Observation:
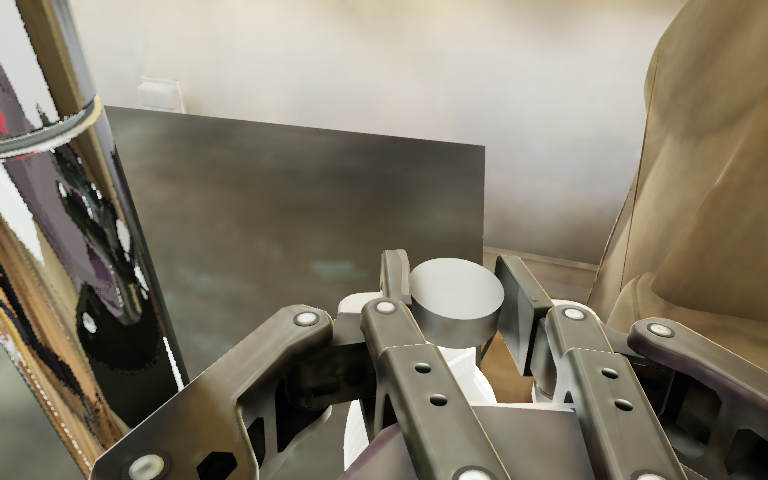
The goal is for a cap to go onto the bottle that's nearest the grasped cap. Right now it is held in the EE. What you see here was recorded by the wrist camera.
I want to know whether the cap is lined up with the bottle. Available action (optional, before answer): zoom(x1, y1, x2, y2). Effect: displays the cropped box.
zoom(360, 240, 520, 400)
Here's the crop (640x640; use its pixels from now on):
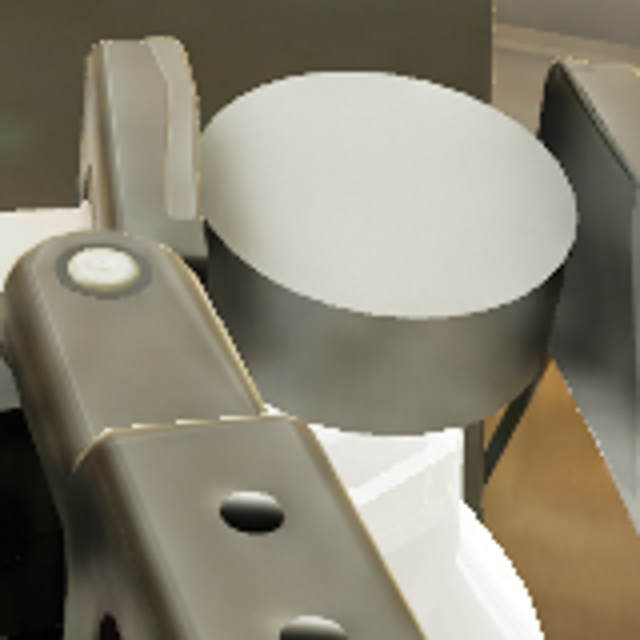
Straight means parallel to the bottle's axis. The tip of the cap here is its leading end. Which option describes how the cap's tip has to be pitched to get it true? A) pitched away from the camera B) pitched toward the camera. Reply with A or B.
A
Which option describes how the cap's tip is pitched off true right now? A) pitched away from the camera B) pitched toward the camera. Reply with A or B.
B
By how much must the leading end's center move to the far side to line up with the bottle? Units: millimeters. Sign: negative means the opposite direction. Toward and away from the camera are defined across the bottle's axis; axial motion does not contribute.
-7.0
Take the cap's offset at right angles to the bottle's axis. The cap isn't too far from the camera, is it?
Yes, it is.
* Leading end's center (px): x=362, y=301
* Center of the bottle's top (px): x=311, y=379
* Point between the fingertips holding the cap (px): x=355, y=157
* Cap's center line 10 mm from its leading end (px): x=379, y=204
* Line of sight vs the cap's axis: 49°
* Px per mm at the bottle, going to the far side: 9.6
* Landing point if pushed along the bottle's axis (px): x=358, y=321
